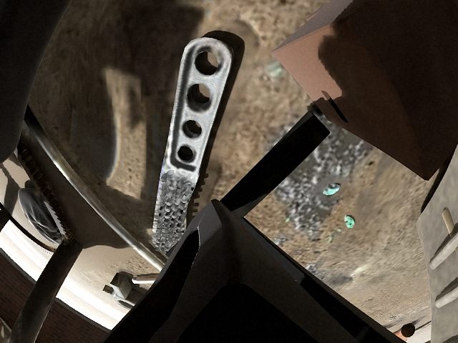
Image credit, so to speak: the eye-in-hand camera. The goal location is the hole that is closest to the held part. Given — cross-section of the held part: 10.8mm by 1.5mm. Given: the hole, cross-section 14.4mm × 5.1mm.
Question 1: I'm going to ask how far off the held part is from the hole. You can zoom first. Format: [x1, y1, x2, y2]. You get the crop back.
[190, 70, 360, 240]
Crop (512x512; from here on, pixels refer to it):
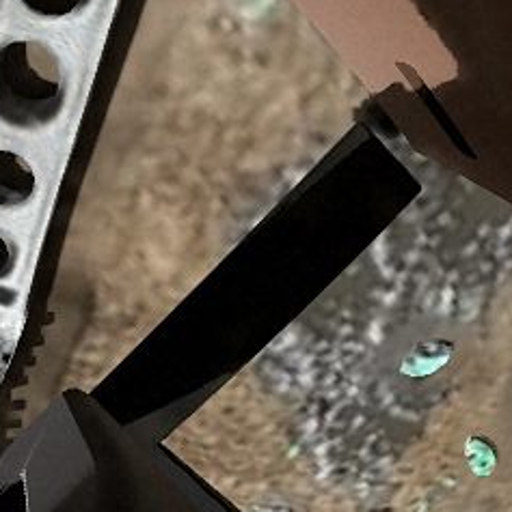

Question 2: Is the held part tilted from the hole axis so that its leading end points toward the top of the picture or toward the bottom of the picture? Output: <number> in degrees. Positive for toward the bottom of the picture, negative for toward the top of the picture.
-3

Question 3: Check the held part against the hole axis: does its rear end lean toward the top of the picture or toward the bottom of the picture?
down

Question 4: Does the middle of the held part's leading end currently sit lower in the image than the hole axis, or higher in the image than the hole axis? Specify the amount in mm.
0.1 mm lower

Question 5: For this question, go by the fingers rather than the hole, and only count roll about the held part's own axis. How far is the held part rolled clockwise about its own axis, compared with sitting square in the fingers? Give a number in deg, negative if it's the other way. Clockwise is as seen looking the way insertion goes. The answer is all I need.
-14

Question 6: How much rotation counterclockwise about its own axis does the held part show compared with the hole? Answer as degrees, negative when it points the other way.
13

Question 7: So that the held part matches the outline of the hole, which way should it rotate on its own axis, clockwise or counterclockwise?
clockwise
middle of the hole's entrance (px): [437, 110]
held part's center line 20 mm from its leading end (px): [270, 277]
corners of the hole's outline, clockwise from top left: [392, 60], [411, 64], [479, 161], [459, 152]
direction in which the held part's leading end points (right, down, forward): [0.66, -0.69, -0.29]
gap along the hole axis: 7.6 mm
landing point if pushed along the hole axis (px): [438, 111]
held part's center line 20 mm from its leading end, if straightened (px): [263, 270]
